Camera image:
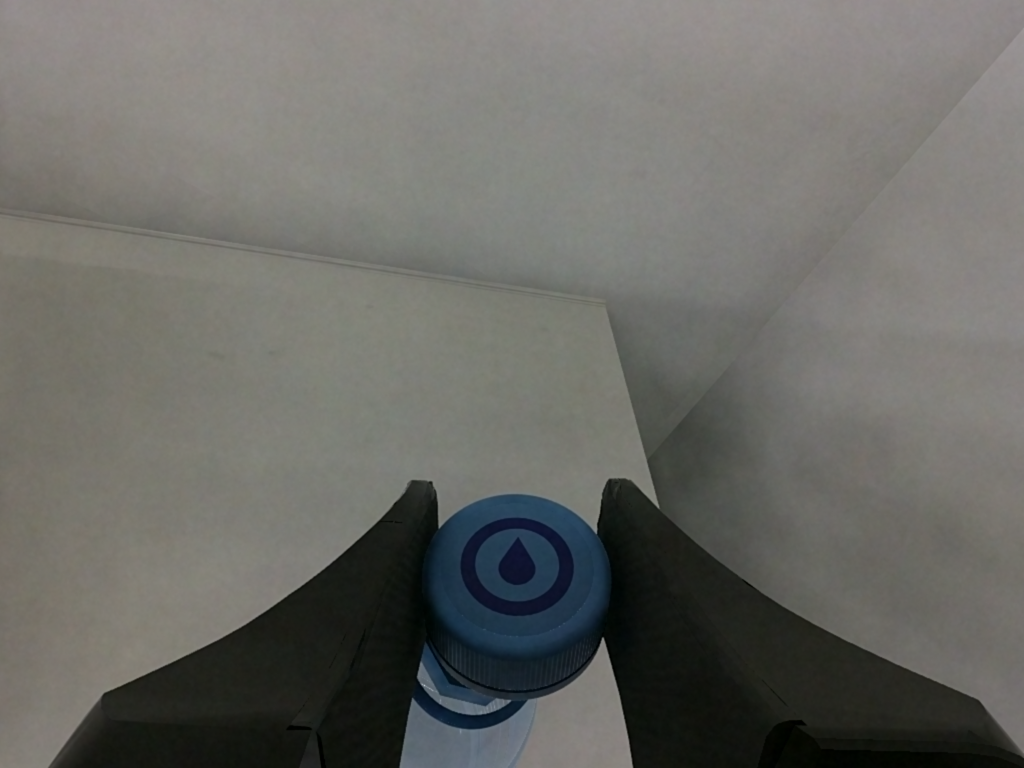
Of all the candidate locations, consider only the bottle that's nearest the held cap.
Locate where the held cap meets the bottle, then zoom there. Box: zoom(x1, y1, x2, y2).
zoom(310, 418, 660, 768)
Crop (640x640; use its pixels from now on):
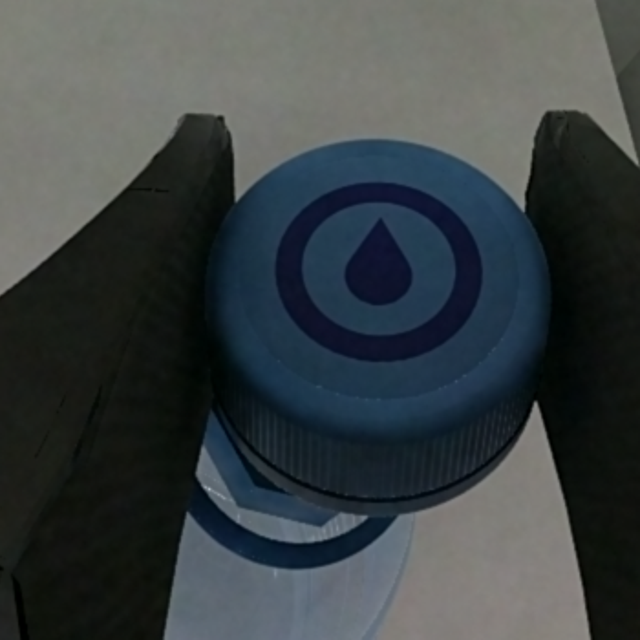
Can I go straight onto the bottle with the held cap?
No. Tilt the held cap's top 14° to the right and 11° toward the bottom of the picture, pivoting on its bottom. Shift the held cap 3.3 mm toward the top of the picture. Then slide it straight on.
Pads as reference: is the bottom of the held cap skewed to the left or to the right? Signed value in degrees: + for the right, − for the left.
1
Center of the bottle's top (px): [319, 384]
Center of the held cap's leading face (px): [374, 346]
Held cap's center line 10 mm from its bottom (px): [377, 287]
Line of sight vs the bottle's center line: 22°
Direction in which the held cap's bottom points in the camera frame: [-0.02, 0.77, 0.63]
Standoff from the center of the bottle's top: 22.9 mm
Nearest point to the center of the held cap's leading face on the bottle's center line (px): [376, 312]
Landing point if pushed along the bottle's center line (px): [316, 414]
